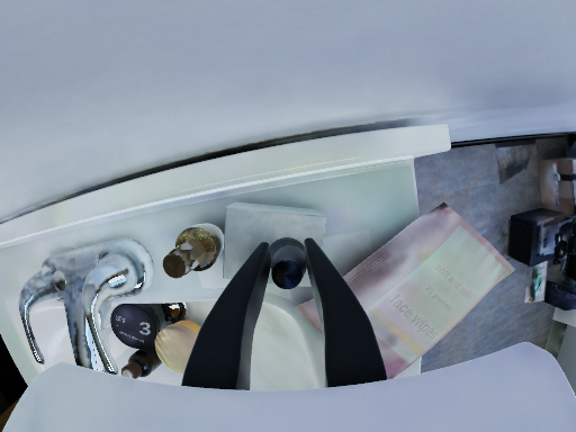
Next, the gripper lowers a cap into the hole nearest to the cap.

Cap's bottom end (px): [290, 262]
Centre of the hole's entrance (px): [287, 257]
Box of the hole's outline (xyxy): [266, 237, 307, 275]
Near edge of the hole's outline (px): [288, 237]
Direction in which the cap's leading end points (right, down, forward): [0.06, -0.02, 1.00]

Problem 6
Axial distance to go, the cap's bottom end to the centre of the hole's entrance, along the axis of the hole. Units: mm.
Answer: Hard to tell from this far: about 0 to 20 mm. A closer look would settle it.
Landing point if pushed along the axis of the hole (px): [290, 260]

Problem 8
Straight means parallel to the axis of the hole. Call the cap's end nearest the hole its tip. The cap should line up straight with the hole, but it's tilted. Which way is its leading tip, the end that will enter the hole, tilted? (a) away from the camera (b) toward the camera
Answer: a

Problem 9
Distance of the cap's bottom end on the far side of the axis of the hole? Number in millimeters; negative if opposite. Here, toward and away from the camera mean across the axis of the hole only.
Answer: 1.9

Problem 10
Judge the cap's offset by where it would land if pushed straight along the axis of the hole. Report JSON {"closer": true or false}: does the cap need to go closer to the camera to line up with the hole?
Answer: {"closer": true}
